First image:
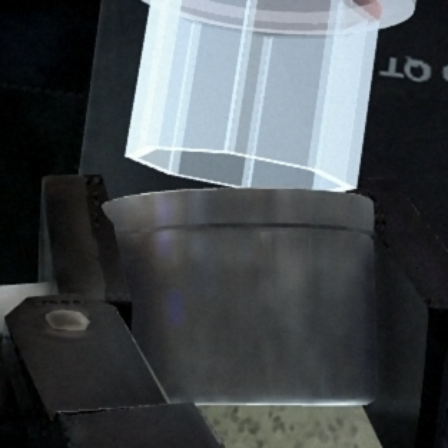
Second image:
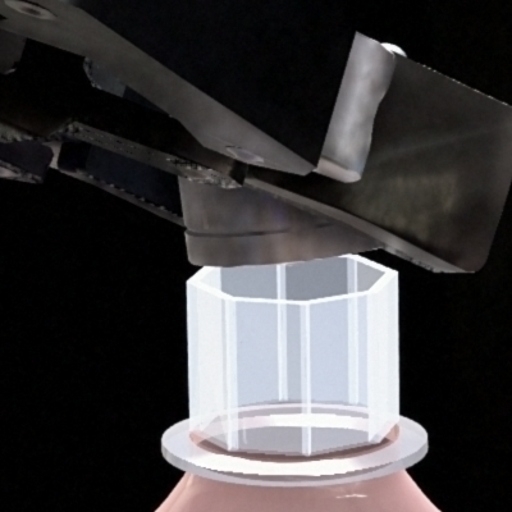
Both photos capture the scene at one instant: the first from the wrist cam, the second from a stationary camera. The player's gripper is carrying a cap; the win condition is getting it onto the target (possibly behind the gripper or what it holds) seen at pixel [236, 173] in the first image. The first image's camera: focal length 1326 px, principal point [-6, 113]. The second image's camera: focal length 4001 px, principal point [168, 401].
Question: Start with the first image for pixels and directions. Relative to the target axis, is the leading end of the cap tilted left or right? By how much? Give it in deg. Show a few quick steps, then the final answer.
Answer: Leading end at [233, 203]
20 mm back along its center line: [240, 375]
If it were straight, that would be at [208, 372]
The difference has a component of 31.6 px right
At about 8.82 px/mm, that's 31.6 / 8.82 = 3.6 mm
Its back end leans asin(3.6 / 20) = 10° that way, so its leading end points left
Answer: Left, 10°
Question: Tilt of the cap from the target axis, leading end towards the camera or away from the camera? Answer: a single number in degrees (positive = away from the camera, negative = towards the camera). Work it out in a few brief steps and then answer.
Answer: If it were straight, the cap would be seen about 82° from end-on
It's seen about 82° from end-on
Its back end leans 82 - 82 = 0°
Answer: 0
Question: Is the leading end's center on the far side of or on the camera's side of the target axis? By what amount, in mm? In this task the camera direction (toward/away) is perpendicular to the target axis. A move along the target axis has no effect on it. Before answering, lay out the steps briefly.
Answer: The first image: leading end at [233, 203], target at [236, 173]
The second image: leading end at [314, 246], target at [293, 275]
Let g be the gap along the axis, d the offset away from the first image's camera, and s the offset to the right in the first image
s ≈ 0.1 mm
In the first image it looks 3.6 mm out along the axis: 0.99 g + 0.16 d = 3.6
In the second image it looks 2.7 mm across the axis (right is positive): 0.7 d - 0.72 s = 2.7
Solving: g = 3.0 mm, d = 4.0 mm
Answer: Far side, 4.0 mm
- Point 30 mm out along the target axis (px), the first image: [198, 434]
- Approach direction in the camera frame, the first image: [0.17, -0.97, 0.18]
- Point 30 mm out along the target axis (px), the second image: [287, 41]
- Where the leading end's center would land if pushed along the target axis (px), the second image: [315, 269]
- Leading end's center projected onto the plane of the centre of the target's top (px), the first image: [236, 178]
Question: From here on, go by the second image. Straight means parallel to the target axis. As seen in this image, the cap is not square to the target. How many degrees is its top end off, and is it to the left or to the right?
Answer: 8 degrees, to the left
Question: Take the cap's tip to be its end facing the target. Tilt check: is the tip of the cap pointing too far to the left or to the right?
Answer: right
